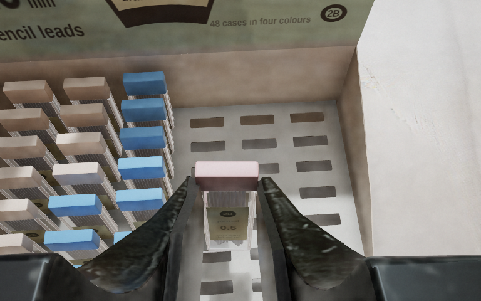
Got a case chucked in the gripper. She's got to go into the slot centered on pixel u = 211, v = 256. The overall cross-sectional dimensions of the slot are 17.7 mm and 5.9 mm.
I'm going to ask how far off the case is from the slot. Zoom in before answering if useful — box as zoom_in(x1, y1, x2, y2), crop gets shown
zoom_in(180, 170, 300, 290)
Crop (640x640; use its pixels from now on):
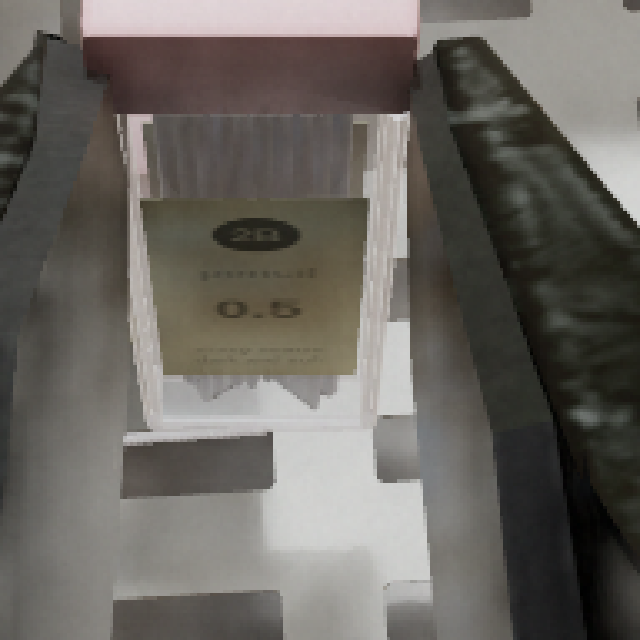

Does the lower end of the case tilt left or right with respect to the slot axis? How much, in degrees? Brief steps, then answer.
Lower end at (261,399)
50 mm back along its center line: (254,157)
If it were straight, that would be at (246,172)
The difference has a component of 8.6 px right
At about 16.2 px/mm, that's 8.6 / 16.2 = 0.5 mm
Its tail end leans asin(0.5 / 50) = 1° that way, so its lower end points left
So: Left, 1°

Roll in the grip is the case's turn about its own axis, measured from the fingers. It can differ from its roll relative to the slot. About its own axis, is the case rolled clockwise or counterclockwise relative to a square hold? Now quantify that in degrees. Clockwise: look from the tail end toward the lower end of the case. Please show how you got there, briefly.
Across its lower end, its midline runs from (147,399) to (375,398)
Square in the fingers, that would run from (147,401) to (375,396)
So it's rolled about 1° clockwise
So: Clockwise, 1°

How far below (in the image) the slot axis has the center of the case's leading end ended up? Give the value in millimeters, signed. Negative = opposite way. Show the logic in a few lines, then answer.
Lower end at (261,399), slot at (171,462)
Gap along the axis ≈ 18.6 mm
Pushed straight in, it lands at (265,459)
Its miss has a component of 2.7 px up in the image
Scale that way ≈ 11.67 px/mm
Offset = 2.7 / 11.67 = 0.2 mm
So: -0.2

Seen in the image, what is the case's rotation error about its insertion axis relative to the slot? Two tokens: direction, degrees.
clockwise 3

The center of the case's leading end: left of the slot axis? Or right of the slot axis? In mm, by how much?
Right, 8.1 mm

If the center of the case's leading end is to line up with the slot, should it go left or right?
Left

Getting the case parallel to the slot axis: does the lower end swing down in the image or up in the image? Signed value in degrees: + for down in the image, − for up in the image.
-1
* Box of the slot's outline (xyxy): [67, 423, 275, 501]
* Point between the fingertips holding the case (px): (250,26)
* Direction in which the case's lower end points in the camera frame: [-0.01, 0.47, 0.88]
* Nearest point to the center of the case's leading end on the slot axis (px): (159,401)
